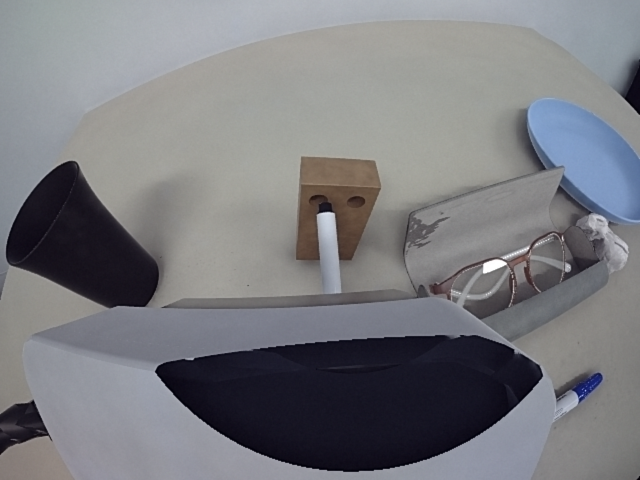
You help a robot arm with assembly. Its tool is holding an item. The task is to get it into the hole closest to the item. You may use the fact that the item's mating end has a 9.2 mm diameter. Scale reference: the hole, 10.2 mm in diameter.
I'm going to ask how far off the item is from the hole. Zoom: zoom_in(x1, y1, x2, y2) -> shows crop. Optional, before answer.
zoom_in(260, 190, 360, 290)
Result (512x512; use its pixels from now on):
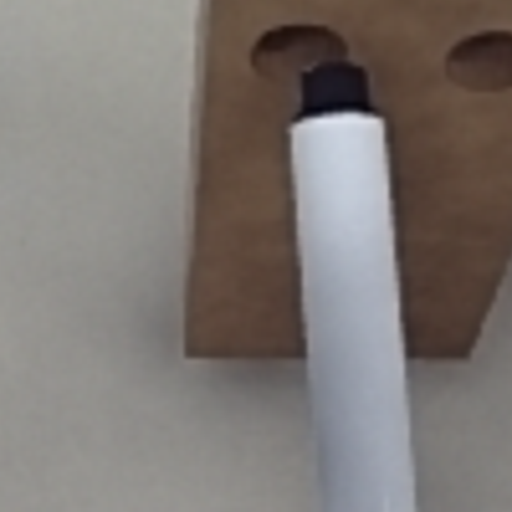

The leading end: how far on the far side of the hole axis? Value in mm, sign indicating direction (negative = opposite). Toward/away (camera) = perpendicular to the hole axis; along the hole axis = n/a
-2

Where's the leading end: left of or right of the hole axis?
Right

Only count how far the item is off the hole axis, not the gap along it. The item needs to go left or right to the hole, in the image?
Left

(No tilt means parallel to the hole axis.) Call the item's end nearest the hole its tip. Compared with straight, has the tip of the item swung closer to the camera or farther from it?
closer

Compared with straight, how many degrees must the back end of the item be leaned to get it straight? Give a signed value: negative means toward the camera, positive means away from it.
-21.9°

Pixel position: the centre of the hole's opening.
(298, 55)

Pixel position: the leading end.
(332, 71)

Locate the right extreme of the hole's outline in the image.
(348, 52)

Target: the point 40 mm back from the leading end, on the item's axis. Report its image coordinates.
(364, 470)

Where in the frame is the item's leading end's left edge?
(295, 74)

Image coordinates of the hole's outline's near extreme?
(296, 24)

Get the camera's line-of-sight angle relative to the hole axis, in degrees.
50.8°

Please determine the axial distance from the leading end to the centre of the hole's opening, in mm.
4 mm

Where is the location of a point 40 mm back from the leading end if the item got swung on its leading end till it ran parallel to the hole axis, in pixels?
(357, 434)

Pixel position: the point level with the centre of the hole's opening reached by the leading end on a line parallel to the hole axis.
(330, 41)
